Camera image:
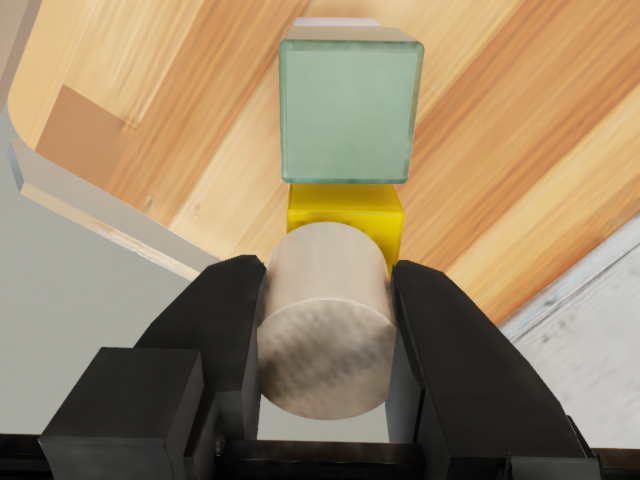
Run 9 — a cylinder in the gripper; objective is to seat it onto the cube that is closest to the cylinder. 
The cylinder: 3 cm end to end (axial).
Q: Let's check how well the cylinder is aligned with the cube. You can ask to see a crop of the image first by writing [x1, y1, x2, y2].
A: [190, 140, 450, 400]
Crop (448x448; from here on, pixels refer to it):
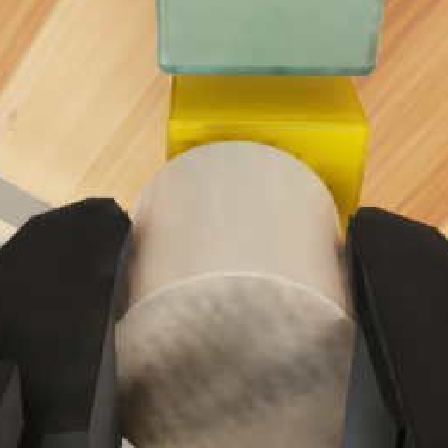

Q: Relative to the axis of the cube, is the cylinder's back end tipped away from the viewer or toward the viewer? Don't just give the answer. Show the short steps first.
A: Leading end at (234, 234)
30 mm back along its center line: (235, 387)
If it were straight, that would be at (241, 401)
The difference has a component of 13.4 px toward the viewer
At about 6.87 px/mm, that's 13.4 / 6.87 = 2.0 mm
Its back end leans asin(2.0 / 30) = 4° that way, so its leading end points away from the viewer
So: Toward
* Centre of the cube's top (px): (262, 211)
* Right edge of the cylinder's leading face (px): (339, 227)
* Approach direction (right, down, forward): [-0.01, -0.51, 0.86]

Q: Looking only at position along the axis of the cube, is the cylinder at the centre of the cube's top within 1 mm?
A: No
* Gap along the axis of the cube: 5.7 mm
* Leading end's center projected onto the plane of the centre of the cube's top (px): (233, 210)
